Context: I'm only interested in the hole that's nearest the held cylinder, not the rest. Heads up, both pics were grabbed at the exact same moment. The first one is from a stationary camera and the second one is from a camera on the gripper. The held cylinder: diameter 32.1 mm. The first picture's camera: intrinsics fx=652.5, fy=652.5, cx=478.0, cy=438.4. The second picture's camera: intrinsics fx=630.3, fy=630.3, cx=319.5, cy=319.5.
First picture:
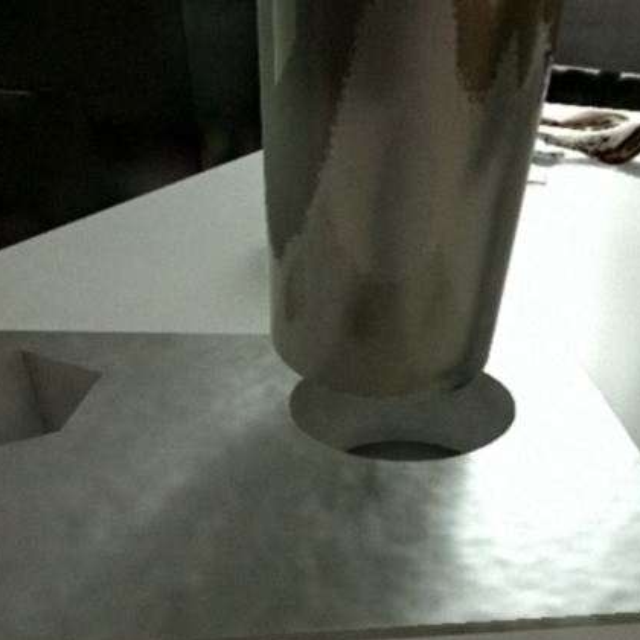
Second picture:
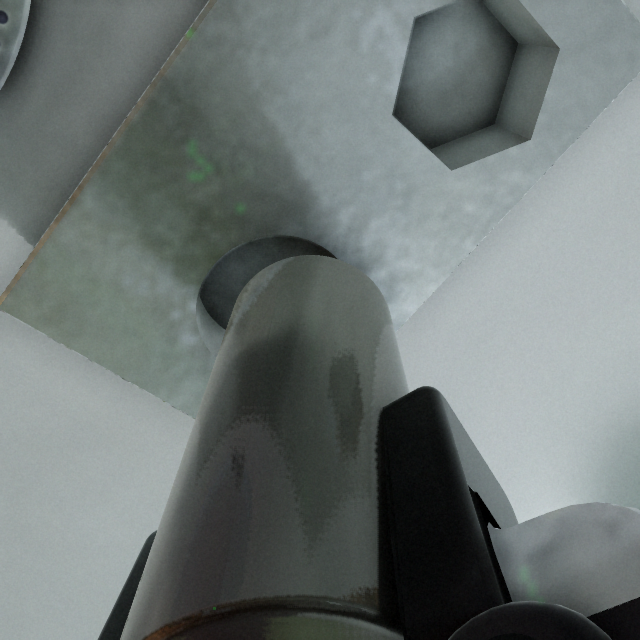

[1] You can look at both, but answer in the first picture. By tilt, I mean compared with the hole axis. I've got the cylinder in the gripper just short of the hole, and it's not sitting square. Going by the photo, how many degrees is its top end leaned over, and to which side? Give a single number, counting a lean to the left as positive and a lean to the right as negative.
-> -4°
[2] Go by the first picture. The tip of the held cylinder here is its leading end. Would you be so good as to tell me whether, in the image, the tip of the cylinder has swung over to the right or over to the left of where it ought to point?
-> It has swung 4° over to the left.
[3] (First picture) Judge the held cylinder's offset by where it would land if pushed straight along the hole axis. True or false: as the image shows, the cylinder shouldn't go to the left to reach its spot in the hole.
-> True
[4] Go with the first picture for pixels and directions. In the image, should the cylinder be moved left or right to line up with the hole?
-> Right
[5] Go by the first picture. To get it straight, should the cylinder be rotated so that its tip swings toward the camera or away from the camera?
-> Toward the camera
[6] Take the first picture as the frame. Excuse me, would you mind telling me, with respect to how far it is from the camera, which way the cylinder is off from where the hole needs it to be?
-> Too far from the camera
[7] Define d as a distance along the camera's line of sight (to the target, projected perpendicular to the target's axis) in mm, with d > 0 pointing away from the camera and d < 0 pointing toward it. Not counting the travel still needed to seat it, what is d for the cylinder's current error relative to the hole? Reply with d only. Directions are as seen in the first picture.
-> 5.1
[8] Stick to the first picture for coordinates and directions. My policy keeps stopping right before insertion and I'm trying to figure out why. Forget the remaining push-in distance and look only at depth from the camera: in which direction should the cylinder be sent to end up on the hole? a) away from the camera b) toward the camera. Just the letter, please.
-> b
